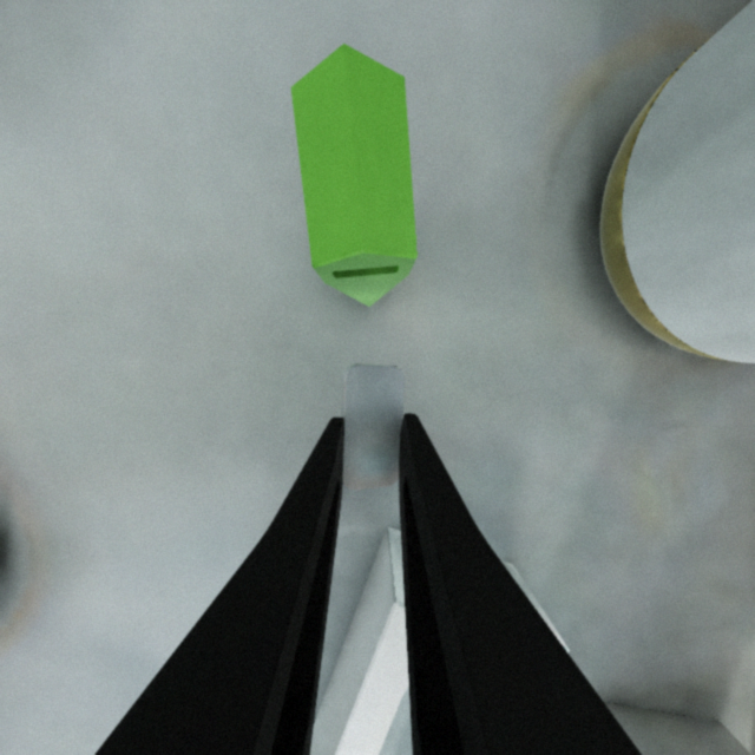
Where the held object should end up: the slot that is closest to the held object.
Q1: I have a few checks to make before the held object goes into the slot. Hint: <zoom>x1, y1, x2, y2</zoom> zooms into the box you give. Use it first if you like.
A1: <zoom>210, 150, 580, 520</zoom>
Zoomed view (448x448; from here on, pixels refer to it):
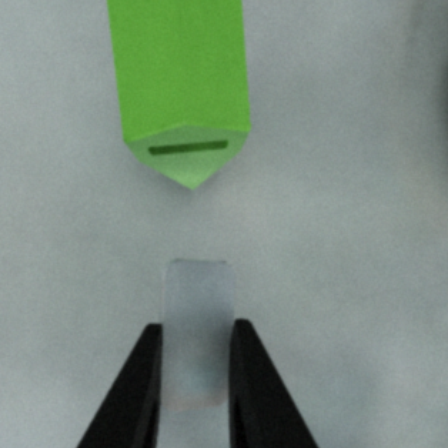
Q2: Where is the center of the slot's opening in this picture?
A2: [188, 148]
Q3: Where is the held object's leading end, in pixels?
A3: [198, 259]
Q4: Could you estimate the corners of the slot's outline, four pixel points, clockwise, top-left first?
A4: [146, 147], [229, 139], [226, 148], [151, 155]
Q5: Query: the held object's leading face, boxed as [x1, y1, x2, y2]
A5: [164, 258, 232, 260]
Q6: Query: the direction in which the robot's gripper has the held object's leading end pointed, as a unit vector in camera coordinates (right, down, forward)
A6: [0.04, -1.00, -0.07]
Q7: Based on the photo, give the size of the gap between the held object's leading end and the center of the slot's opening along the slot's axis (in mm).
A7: 25.9
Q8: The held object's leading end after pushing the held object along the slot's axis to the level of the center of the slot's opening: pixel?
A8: [188, 147]
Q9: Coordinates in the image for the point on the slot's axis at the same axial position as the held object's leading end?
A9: [199, 259]
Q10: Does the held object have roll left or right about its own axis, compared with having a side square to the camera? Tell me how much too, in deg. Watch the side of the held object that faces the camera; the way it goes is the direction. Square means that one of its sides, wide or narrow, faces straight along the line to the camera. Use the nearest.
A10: 16° right
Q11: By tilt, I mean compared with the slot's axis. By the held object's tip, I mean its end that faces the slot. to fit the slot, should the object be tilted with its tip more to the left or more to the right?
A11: left
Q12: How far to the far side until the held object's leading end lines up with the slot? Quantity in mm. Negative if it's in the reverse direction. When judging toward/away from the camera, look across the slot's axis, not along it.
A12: 0.2
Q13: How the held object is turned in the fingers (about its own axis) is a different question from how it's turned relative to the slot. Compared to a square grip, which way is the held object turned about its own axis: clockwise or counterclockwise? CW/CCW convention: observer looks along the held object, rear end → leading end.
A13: Clockwise
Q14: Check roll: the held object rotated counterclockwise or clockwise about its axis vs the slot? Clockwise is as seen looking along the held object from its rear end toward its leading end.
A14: Clockwise
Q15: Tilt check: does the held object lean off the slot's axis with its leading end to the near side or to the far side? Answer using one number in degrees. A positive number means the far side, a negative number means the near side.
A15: 3
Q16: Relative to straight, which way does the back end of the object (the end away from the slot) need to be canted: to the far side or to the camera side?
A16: Far side
